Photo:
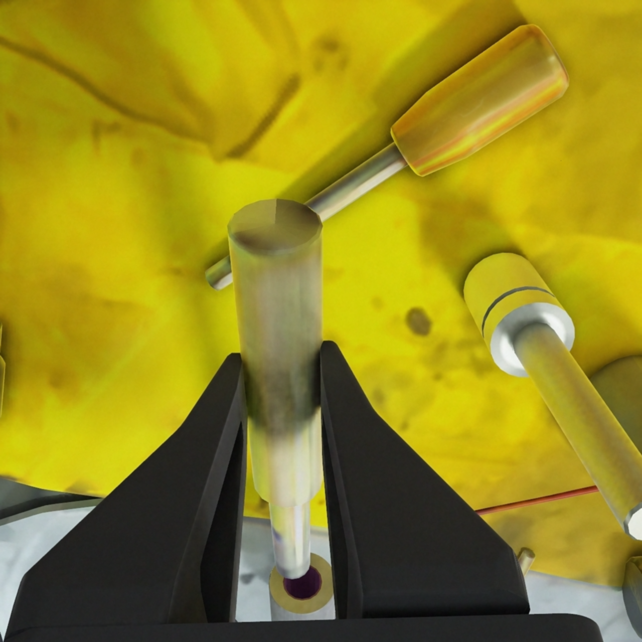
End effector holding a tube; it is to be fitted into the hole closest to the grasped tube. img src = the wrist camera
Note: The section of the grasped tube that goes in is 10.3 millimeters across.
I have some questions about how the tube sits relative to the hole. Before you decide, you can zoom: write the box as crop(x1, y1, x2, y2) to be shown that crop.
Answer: crop(180, 442, 380, 642)
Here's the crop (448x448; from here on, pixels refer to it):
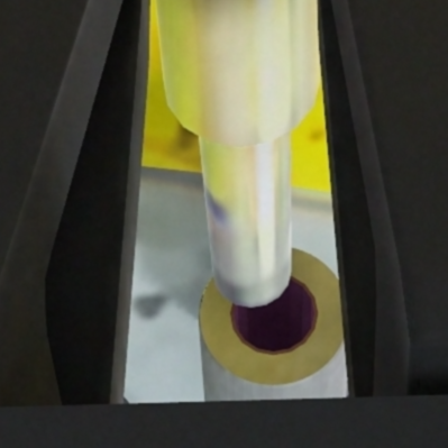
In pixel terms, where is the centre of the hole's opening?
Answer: [274, 313]
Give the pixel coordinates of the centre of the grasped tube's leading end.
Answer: [252, 273]
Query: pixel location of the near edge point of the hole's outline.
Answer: [275, 351]
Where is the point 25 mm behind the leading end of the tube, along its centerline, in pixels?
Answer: [246, 161]
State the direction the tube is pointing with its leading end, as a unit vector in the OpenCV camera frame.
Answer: [0.00, 0.74, 0.67]
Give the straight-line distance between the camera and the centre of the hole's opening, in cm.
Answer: 25.1 cm
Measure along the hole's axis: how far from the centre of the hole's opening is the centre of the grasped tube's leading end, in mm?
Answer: 22.3 mm
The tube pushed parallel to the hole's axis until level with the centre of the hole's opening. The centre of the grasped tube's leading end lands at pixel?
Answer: [254, 356]
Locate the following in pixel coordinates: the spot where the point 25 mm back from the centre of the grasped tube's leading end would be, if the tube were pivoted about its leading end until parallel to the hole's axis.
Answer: [248, 165]
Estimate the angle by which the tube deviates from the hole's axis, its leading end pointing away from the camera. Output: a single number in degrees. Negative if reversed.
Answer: -1
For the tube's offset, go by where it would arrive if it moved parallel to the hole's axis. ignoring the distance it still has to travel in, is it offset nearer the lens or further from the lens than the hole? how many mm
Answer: nearer the lens, 6.2 mm
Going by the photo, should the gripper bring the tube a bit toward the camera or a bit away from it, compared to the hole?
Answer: A bit away from the camera, 6.2 mm.
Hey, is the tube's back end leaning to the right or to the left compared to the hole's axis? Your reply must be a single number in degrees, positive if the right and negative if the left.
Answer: -1
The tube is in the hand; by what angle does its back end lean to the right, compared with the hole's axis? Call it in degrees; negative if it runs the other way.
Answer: -1
